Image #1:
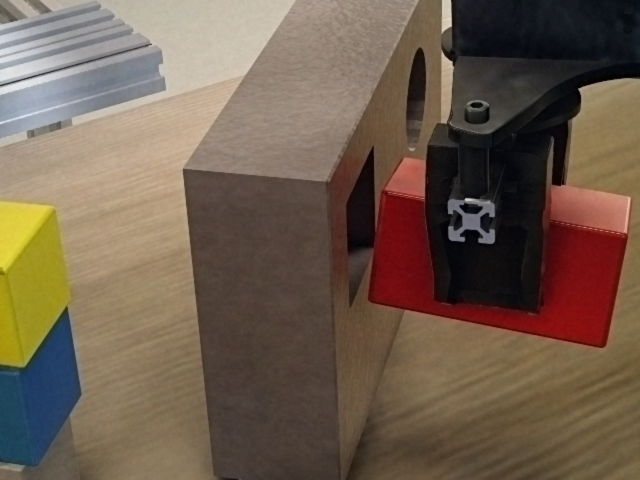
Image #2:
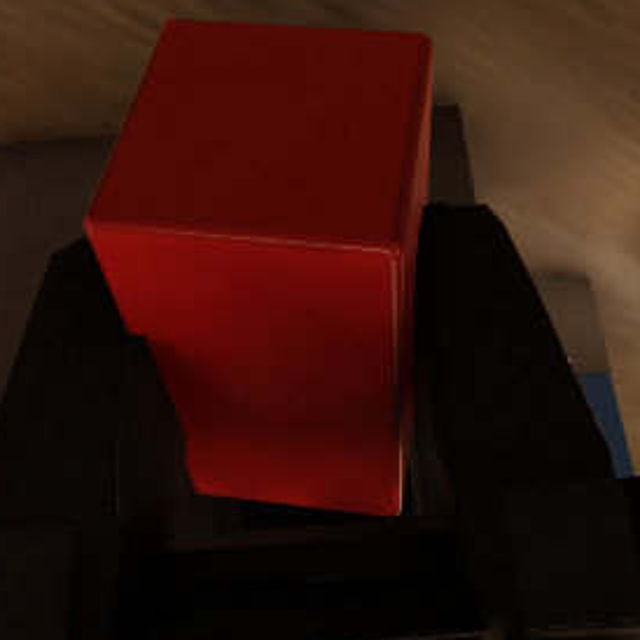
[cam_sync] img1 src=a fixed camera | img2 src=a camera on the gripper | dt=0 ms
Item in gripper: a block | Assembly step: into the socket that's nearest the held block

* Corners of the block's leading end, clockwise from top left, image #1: (402, 155), (387, 261), (364, 302), (379, 189)
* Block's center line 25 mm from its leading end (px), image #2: (298, 322)
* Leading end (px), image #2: (312, 414)
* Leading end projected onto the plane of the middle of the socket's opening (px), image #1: (361, 225)
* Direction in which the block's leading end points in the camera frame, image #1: [-0.97, -0.18, 0.18]
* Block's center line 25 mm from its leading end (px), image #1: (478, 245)
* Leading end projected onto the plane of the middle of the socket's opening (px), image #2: (315, 429)
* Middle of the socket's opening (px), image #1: (361, 226)
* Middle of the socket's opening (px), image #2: (313, 426)
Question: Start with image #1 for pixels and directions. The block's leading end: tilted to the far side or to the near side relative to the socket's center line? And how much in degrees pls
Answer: 2° to the near side
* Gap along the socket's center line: 0.0060 m
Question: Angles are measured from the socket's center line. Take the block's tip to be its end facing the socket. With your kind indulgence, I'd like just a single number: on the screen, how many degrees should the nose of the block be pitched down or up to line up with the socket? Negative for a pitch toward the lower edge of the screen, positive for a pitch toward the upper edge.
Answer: -5°
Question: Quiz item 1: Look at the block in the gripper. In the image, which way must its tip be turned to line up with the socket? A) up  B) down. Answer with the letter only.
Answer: B
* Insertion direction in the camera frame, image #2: [0.05, 0.51, 0.86]
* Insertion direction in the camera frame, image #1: [-0.97, -0.10, 0.23]
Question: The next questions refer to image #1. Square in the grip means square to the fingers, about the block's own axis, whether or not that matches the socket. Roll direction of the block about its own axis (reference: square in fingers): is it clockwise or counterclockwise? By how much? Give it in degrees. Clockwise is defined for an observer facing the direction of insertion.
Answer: 12° clockwise
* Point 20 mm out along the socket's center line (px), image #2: (302, 371)
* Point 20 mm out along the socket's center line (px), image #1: (437, 233)
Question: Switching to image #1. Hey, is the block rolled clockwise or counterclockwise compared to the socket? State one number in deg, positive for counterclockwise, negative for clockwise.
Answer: -12
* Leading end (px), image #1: (383, 227)
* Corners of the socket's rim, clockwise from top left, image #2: (214, 345), (403, 329), (424, 516), (213, 534)
